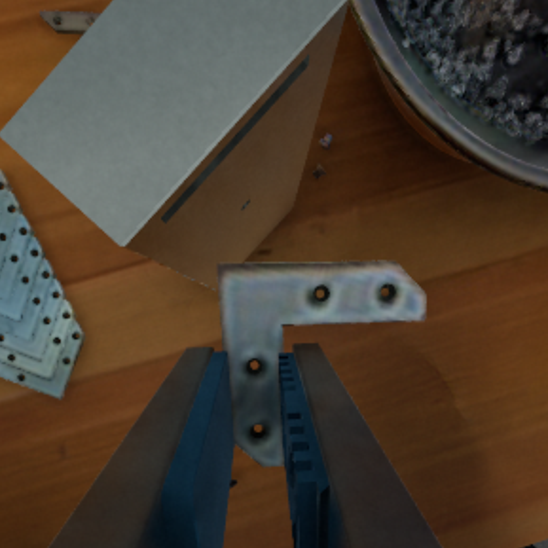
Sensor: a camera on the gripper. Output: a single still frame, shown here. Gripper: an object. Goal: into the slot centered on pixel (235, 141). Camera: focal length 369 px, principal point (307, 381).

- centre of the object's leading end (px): (216, 263)
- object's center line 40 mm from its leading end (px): (351, 389)
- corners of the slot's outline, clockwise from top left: (310, 52), (308, 66), (165, 223), (160, 218)
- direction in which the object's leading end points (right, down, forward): [-0.72, -0.66, -0.21]
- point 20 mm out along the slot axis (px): (309, 221)
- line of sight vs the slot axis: 72°
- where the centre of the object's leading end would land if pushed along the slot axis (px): (171, 219)

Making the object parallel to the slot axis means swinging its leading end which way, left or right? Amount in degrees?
right, 1°

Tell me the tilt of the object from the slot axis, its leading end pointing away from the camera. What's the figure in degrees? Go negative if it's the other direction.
0
